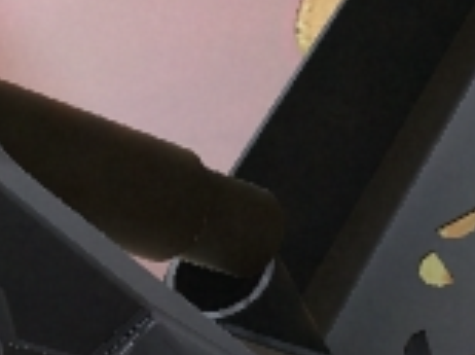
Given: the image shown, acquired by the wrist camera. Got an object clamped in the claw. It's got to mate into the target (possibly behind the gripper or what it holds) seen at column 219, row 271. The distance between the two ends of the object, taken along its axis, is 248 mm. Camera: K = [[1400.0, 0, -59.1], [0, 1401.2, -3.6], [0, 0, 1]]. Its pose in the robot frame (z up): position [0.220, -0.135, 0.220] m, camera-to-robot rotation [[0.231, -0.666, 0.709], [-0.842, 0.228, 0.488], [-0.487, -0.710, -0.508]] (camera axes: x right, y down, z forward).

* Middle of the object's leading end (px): x=251, y=232
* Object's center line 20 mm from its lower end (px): x=153, y=199
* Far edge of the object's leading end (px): x=229, y=203
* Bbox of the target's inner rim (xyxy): [175, 233, 264, 310]
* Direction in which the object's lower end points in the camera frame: [0.80, 0.32, 0.51]
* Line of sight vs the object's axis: 44°
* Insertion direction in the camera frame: [0.49, 0.71, 0.51]
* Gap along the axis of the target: 3.6 mm
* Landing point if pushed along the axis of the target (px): x=260, y=247
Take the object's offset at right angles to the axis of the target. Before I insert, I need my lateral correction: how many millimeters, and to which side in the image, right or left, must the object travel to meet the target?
7.0 mm, left
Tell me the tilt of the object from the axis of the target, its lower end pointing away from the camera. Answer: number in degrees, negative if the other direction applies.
8
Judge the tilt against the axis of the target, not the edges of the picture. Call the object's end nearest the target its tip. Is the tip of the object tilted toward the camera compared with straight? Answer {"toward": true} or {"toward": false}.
{"toward": false}
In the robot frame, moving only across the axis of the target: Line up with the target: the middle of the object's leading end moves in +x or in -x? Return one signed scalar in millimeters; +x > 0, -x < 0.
-3.4
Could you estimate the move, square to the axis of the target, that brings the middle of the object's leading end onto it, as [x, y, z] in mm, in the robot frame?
[-3.4, 6.2, 0.0]
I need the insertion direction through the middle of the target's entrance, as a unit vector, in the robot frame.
[0.00, 0.00, -1.00]
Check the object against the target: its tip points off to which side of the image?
Right
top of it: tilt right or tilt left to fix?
right
